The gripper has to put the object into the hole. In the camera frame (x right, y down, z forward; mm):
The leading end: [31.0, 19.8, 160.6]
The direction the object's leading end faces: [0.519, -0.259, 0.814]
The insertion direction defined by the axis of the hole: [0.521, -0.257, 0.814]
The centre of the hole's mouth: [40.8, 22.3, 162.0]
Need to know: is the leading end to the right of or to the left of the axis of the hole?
left
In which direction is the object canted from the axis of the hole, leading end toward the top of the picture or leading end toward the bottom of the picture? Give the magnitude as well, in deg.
0°
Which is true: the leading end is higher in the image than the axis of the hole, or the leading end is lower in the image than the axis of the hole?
higher
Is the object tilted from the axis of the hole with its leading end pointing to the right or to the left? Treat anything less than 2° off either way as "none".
none
